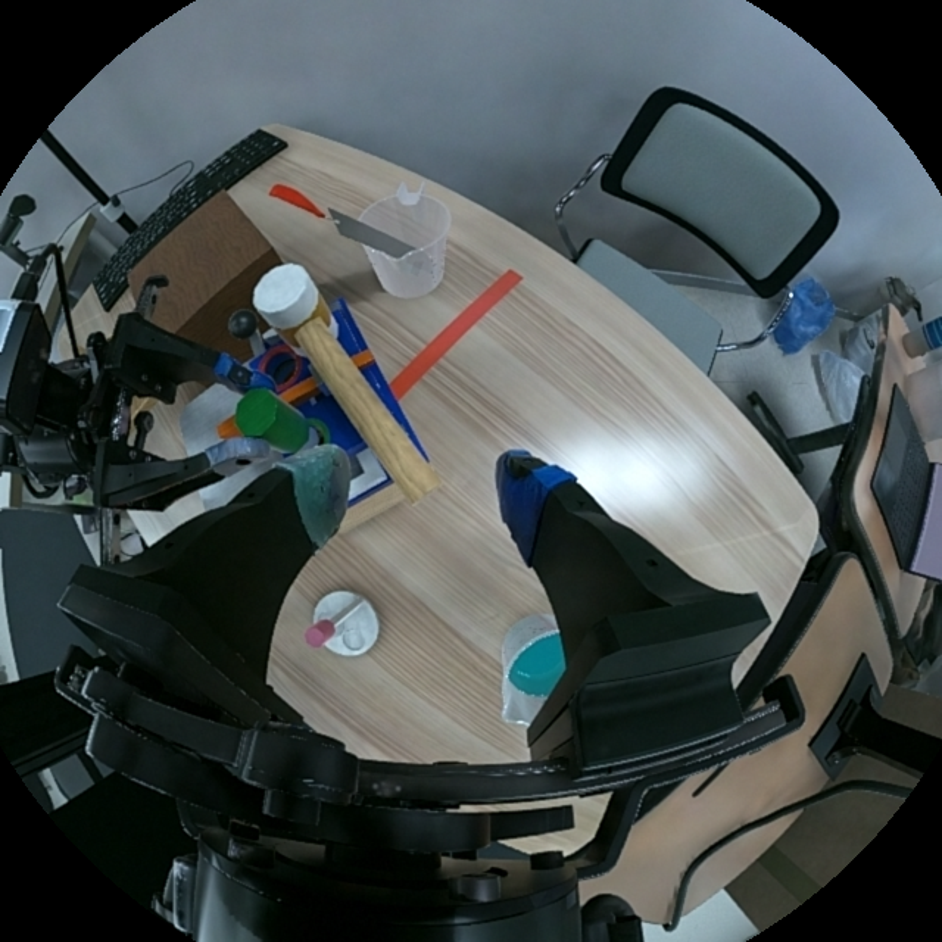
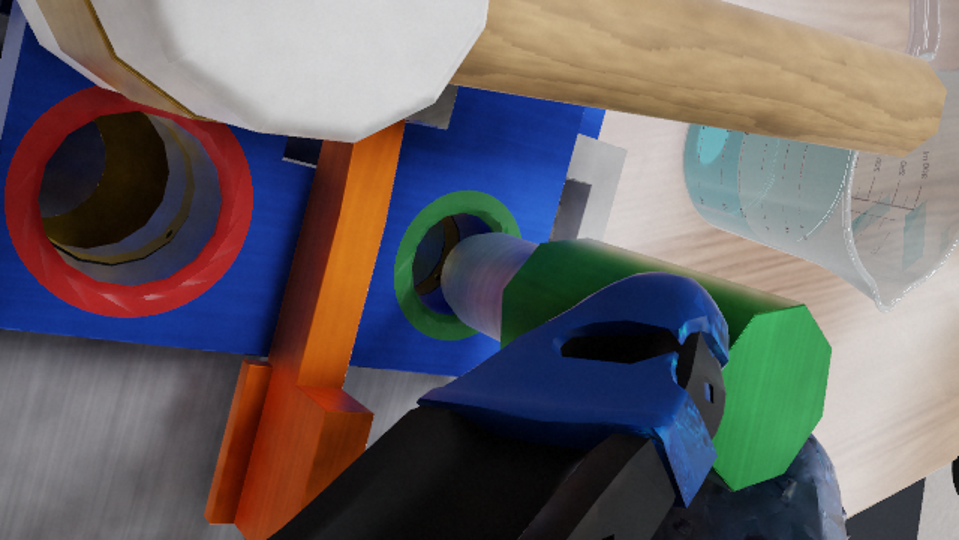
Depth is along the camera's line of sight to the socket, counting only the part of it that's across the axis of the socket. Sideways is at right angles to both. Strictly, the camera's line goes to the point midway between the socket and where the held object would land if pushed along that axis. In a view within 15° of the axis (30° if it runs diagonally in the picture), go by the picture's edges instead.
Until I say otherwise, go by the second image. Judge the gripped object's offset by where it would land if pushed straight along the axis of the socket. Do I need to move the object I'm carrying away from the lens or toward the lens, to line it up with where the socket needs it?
I need to move it toward the lens.

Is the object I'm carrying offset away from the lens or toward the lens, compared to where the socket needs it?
It's offset away from the lens.
